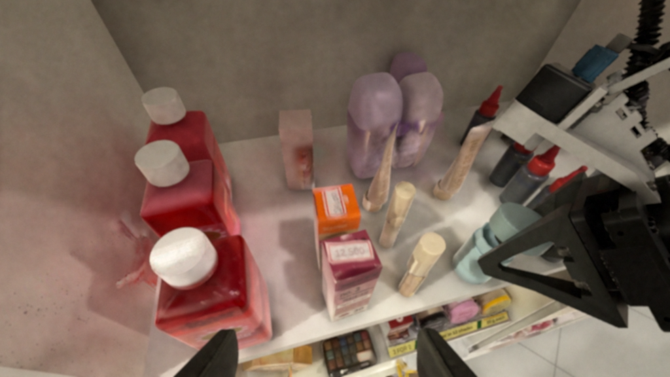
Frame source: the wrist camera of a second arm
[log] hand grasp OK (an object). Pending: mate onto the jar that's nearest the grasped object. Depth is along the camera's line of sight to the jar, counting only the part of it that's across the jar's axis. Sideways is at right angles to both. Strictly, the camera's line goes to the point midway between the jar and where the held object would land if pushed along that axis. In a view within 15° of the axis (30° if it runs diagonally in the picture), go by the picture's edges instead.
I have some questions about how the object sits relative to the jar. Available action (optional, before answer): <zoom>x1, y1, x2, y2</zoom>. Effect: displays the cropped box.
<zoom>430, 190, 570, 330</zoom>
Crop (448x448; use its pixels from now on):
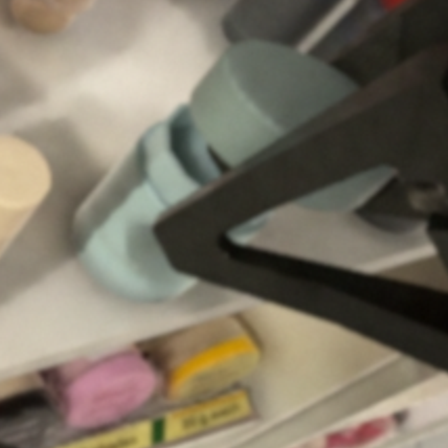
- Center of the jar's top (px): (227, 152)
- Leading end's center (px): (271, 144)
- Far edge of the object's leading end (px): (301, 115)
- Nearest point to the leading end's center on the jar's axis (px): (294, 86)
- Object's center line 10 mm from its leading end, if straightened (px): (294, 122)
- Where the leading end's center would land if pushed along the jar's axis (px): (204, 206)
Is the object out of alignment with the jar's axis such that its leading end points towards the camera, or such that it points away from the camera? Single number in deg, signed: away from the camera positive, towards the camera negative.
-16
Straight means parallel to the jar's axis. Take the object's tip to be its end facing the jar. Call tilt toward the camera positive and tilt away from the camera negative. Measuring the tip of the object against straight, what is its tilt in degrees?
+16°
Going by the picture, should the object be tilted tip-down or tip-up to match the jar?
tip-up
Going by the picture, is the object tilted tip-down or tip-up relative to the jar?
tip-down
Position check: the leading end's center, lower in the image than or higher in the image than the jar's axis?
Lower
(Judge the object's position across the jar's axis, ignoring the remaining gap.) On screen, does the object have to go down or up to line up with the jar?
Up
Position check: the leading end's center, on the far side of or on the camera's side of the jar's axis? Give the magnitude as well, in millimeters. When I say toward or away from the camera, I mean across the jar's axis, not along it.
21 mm to the camera's side
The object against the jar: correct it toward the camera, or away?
away
